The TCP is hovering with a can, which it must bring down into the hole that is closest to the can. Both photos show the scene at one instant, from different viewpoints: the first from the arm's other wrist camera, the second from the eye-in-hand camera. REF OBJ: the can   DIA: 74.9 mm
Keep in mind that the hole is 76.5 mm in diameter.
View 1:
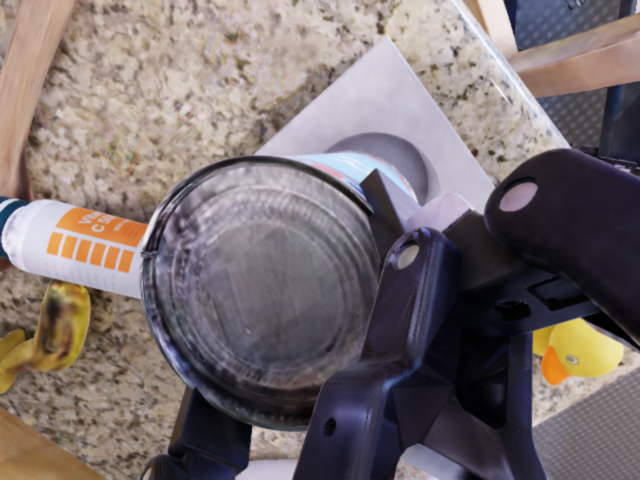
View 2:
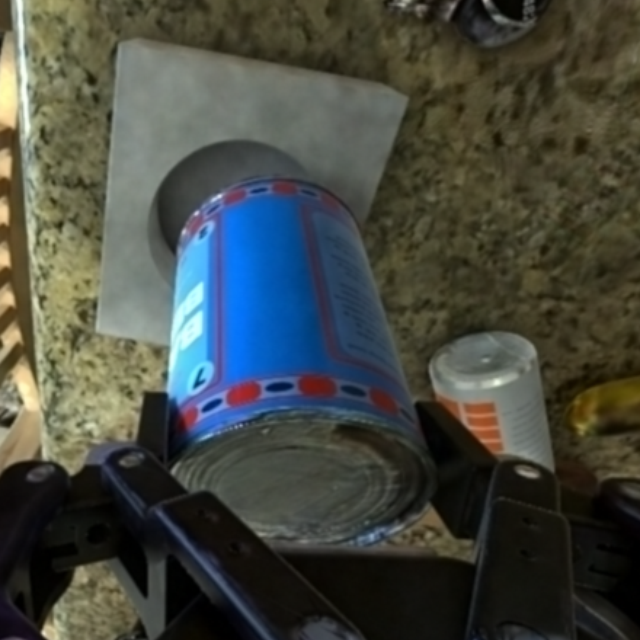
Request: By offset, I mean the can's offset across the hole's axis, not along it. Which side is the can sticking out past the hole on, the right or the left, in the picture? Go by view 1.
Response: left
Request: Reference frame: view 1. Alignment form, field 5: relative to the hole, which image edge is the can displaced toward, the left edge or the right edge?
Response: Left edge
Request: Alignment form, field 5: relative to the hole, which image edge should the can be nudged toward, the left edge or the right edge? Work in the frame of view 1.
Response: Right edge
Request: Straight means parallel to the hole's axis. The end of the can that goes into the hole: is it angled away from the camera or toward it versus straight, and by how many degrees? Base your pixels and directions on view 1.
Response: Away from the camera, 9°
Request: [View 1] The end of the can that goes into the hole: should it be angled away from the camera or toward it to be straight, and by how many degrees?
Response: Toward the camera, 9°
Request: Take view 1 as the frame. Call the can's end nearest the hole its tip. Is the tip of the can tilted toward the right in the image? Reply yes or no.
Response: yes
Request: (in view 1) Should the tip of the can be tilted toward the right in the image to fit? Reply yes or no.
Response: no
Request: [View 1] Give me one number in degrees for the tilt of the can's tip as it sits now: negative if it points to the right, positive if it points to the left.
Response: -11°
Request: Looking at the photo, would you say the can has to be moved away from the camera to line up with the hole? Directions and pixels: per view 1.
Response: No
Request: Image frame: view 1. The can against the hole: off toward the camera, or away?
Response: away
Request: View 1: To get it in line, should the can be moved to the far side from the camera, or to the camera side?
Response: To the camera side, 5 mm.
